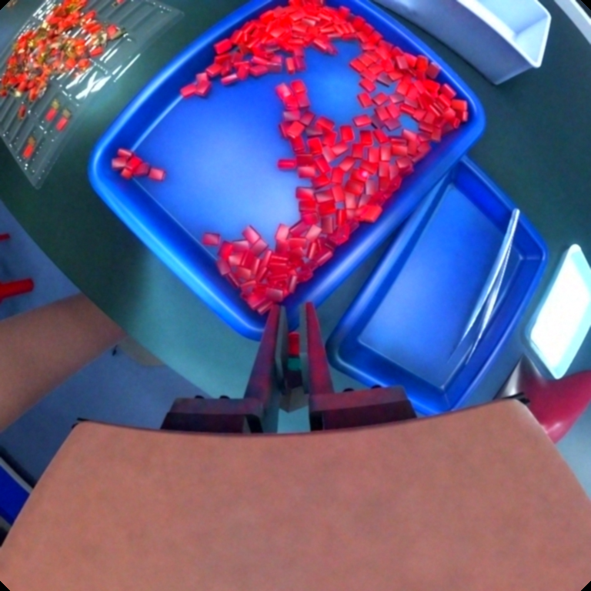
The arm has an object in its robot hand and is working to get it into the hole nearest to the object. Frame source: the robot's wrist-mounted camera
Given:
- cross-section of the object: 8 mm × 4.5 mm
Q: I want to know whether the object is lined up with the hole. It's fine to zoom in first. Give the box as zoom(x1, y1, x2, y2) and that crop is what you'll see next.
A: zoom(240, 310, 340, 410)
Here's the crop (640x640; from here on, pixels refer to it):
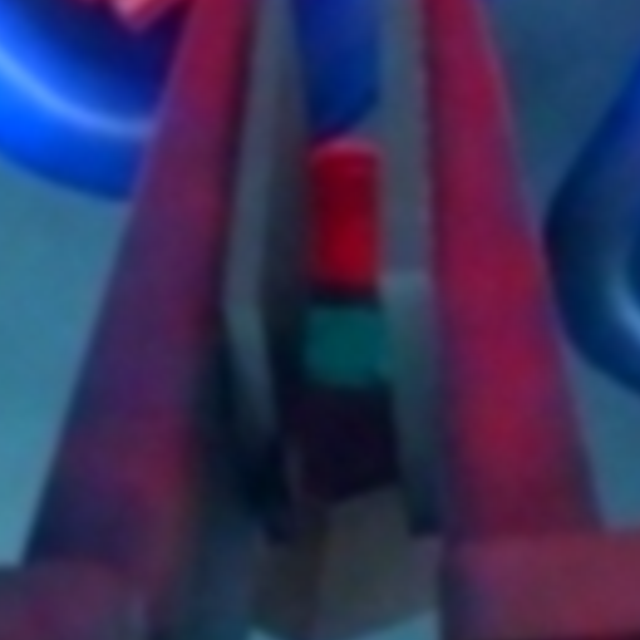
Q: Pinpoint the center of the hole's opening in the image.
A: [333, 345]
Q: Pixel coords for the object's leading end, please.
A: [349, 270]
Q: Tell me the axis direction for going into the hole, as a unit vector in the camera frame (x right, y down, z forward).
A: [-0.11, 0.88, 0.47]
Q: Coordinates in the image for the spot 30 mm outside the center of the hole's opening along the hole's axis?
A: [373, 62]
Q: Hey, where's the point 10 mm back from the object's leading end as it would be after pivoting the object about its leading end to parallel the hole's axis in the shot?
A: [362, 178]
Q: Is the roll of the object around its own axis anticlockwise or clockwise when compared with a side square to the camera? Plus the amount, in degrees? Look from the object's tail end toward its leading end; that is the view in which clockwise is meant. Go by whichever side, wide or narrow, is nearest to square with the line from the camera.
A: 1.8 degrees anticlockwise
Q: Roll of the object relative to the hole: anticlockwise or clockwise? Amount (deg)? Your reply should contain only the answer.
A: 2.2 degrees clockwise
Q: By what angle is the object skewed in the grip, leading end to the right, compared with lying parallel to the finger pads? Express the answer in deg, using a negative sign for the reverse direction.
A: -11.2
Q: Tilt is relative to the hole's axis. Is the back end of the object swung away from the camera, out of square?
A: Yes
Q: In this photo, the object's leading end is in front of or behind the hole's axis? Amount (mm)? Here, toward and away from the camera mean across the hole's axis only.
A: 0.3 mm behind
